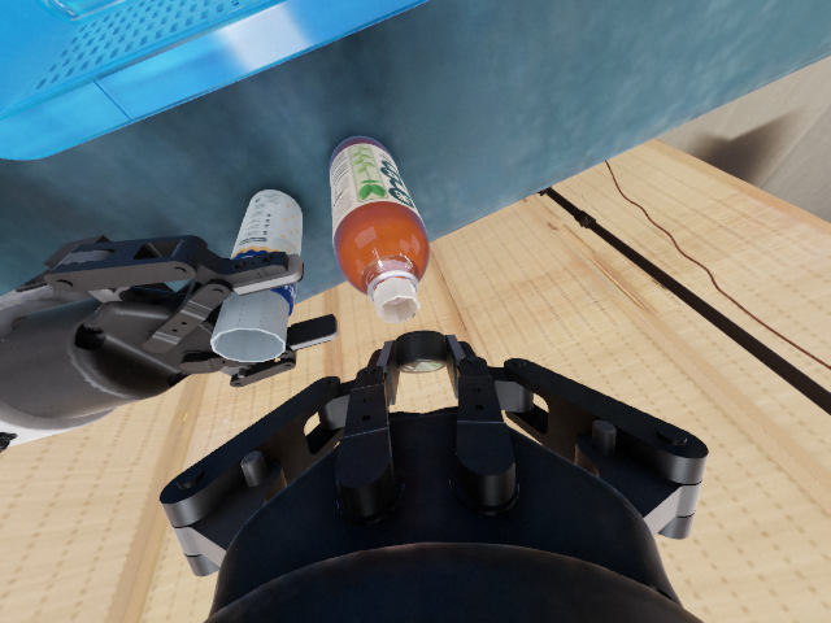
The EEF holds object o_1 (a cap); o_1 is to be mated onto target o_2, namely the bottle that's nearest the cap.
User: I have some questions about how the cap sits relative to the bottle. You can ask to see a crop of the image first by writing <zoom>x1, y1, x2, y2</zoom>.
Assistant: <zoom>340, 260, 470, 390</zoom>
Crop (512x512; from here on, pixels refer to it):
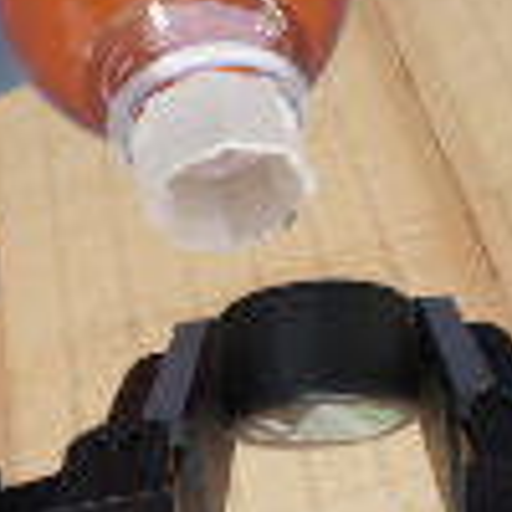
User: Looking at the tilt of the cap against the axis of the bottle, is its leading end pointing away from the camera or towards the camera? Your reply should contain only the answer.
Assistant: towards
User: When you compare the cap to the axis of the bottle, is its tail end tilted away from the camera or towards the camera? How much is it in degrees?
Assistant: away, 9°
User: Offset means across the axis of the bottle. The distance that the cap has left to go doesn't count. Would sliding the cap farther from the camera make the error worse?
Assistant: Yes
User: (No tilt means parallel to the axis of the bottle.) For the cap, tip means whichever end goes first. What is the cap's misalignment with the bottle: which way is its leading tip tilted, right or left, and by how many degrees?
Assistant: Right, 10 degrees
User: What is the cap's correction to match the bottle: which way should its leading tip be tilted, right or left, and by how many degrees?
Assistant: Left, 10 degrees
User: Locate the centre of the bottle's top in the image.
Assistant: (232, 200)
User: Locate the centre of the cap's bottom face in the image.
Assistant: (313, 317)
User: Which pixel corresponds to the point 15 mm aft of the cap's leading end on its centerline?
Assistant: (323, 413)
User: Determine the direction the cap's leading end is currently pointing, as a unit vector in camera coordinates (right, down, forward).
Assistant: [-0.09, -0.88, 0.46]
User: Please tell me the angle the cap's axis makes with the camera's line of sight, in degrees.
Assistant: 69°
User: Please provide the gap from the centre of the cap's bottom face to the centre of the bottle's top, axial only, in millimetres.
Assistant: 11.2 mm
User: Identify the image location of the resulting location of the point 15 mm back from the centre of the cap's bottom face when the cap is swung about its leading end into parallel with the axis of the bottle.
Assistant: (339, 403)
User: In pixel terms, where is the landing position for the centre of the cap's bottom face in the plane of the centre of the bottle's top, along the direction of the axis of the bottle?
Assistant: (296, 258)
